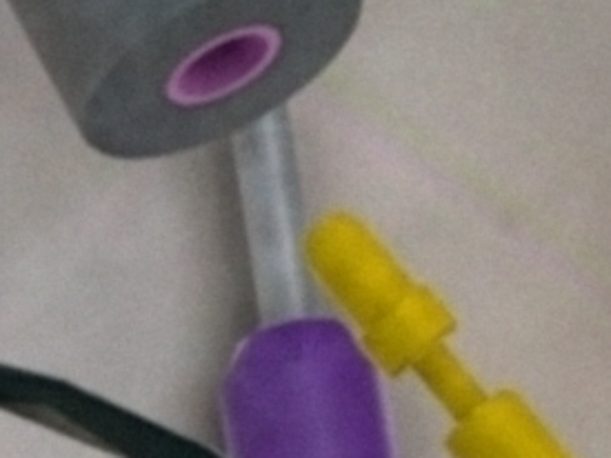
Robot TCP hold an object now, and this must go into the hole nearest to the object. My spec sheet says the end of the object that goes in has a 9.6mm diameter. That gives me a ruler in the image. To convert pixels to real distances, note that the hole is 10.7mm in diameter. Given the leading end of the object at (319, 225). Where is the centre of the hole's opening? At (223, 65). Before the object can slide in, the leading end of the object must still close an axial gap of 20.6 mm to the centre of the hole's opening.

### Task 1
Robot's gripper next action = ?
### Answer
Swing the object's rear end 10 degrees left and 17 degrees closer to the camera, pivoting on its leading end. Move the object 0.6 mm left and 1.6 mm closer to the camera. Then slide it straight in.
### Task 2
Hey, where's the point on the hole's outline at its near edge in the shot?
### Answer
(212, 46)
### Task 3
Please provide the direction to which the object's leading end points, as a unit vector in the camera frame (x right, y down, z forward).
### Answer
[-0.63, -0.77, 0.07]
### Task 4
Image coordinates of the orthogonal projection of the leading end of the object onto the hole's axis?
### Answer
(311, 222)
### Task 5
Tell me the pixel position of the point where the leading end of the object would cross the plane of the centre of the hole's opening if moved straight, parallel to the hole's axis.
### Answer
(231, 68)
